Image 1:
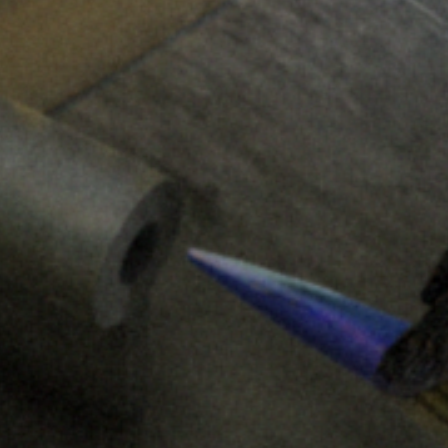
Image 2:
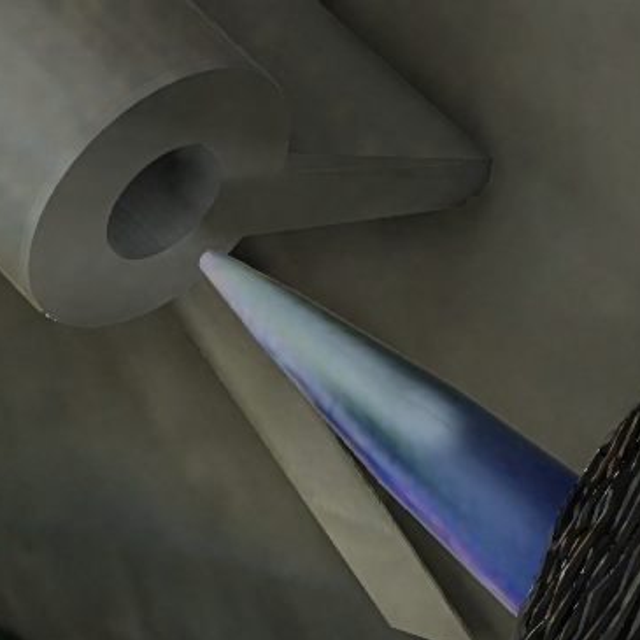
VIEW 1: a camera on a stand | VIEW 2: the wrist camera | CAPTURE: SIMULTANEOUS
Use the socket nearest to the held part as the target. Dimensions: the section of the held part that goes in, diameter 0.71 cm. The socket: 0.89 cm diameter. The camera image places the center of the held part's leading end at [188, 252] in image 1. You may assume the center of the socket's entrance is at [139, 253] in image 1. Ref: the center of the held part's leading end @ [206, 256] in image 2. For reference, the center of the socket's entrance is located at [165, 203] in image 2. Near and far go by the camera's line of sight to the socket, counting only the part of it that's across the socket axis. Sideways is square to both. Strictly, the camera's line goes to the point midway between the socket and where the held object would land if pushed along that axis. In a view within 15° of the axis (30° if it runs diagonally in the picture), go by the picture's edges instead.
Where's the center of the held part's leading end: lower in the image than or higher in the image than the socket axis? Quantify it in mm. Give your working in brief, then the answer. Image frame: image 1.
Leading end at [188, 252], socket at [139, 253]
Gap along the axis ≈ 6.3 mm
Pushed straight in, it lands at [145, 230]
Its miss has a component of 22.7 px up in the image
Scale that way ≈ 8.19 px/mm
Offset = 22.7 / 8.19 = 2.8 mm
Answer: Higher, 2.8 mm
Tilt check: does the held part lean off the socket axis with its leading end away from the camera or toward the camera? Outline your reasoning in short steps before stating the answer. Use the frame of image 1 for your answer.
If it were straight, the held part would be seen about 71° from end-on
It's seen about 75° from end-on
Its back end leans 75 - 71 = 4° away from the camera, so its leading end points toward the camera
Answer: Toward
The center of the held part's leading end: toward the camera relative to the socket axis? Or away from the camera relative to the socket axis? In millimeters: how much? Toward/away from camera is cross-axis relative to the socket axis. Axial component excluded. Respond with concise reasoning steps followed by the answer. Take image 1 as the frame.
Image 1: leading end at [188, 252], socket at [139, 253]
Image 2: leading end at [206, 256], socket at [165, 203]
Let g be the gap along the axis, d the offset away from image 1's camera, and s the offset downward in image 1
s ≈ -2.8 mm
In image 1 it looks 5.2 mm out along the axis: 0.93 g + 0.36 d = 5.2
In image 2 it looks 0.6 mm across the axis (down is positive): -0.91 d + 0.42 s = 0.6
Solving: g = 6.3 mm, d = -2.0 mm
Answer: Toward, 2.0 mm
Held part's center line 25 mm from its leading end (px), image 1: [372, 344]
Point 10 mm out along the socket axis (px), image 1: [207, 288]
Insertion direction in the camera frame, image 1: [-0.86, -0.35, 0.37]
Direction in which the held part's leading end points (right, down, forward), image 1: [-0.88, -0.37, 0.31]
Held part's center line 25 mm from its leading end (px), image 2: [522, 524]
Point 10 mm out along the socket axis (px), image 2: [272, 307]
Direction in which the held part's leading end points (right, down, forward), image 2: [-0.75, -0.62, 0.22]
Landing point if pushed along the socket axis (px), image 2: [137, 189]
